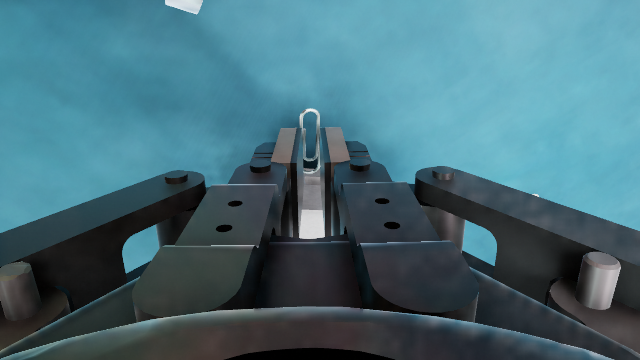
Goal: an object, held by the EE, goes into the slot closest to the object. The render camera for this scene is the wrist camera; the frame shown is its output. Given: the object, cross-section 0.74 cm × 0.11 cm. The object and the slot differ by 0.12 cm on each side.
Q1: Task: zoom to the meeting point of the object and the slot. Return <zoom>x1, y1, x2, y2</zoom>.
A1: <zoom>260, 120, 360, 220</zoom>
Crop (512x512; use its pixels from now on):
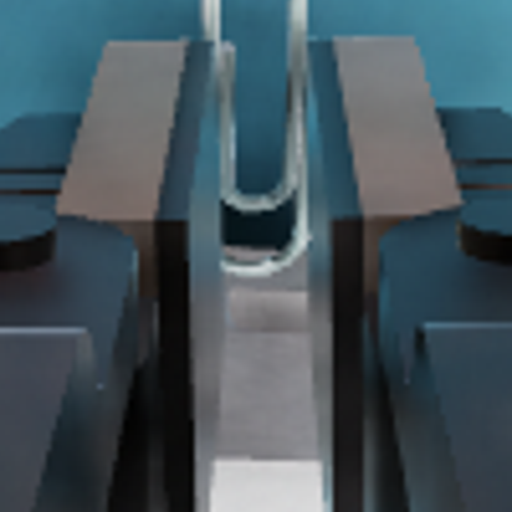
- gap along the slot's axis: 3.0 mm
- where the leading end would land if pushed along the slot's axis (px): (244, 299)
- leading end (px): (254, 273)
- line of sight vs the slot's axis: 39°
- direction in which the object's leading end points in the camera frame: [-0.04, 0.71, 0.71]
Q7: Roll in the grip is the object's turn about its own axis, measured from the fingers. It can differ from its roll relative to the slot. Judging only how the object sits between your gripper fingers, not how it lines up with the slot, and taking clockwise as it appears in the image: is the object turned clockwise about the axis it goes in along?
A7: No
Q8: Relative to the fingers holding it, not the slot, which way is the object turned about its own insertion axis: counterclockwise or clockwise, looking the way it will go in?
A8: Counterclockwise
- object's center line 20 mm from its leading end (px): (261, 45)
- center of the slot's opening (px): (296, 311)
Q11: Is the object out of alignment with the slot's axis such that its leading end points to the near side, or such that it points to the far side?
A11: near side
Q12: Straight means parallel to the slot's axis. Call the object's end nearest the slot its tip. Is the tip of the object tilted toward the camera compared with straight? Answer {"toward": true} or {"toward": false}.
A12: {"toward": true}
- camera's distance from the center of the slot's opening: 16.6 cm
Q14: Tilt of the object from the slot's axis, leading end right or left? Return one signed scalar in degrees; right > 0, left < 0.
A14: +13
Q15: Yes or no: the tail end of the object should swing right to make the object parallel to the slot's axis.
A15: yes
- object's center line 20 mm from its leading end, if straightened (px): (326, 79)
